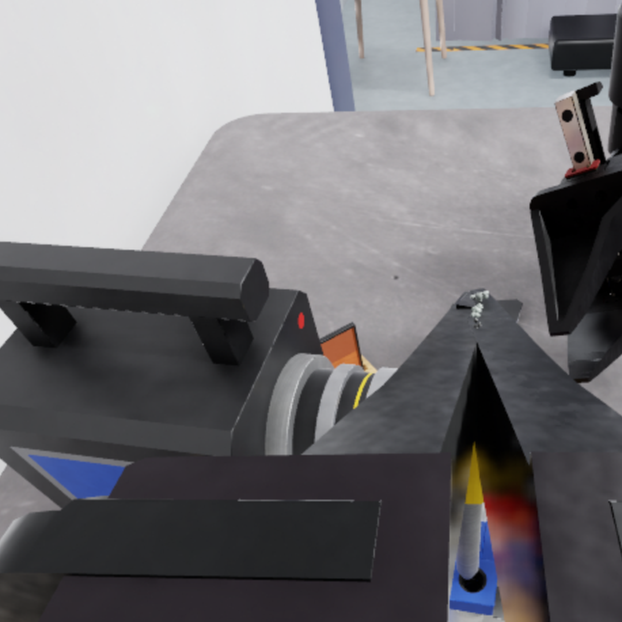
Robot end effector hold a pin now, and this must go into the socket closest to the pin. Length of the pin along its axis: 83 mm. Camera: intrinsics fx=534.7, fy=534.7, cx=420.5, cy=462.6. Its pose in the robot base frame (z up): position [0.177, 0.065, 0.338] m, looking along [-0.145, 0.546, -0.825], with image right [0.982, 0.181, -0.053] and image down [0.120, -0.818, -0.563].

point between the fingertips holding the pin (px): [473, 323]
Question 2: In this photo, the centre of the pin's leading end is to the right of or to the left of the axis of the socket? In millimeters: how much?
left, 1.8 mm
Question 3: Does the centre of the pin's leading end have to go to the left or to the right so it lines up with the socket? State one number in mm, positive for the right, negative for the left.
+1.8
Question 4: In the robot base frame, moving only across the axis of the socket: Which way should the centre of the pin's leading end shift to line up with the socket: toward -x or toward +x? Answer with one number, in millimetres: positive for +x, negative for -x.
+1.8
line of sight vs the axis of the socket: 22 deg
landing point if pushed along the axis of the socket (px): [467, 580]
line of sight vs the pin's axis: 26 deg
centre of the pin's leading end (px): [467, 573]
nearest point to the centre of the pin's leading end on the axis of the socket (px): [473, 573]
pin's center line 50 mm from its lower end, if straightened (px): [471, 493]
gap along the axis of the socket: 5.3 mm
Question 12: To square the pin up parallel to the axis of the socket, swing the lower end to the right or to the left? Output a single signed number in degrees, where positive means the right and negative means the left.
-1
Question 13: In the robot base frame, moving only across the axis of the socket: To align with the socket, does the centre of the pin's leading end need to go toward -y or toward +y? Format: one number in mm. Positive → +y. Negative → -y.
+0.5
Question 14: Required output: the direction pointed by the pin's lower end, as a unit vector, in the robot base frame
[0.02, -0.06, -1.00]
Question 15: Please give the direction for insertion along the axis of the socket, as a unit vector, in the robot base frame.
[0.00, 0.00, -1.00]
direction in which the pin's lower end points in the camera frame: [0.06, 0.61, 0.79]
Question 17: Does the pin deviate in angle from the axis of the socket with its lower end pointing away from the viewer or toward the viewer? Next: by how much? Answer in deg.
toward, 3 deg
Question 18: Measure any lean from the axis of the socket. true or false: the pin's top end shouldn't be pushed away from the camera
true
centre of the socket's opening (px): [472, 579]
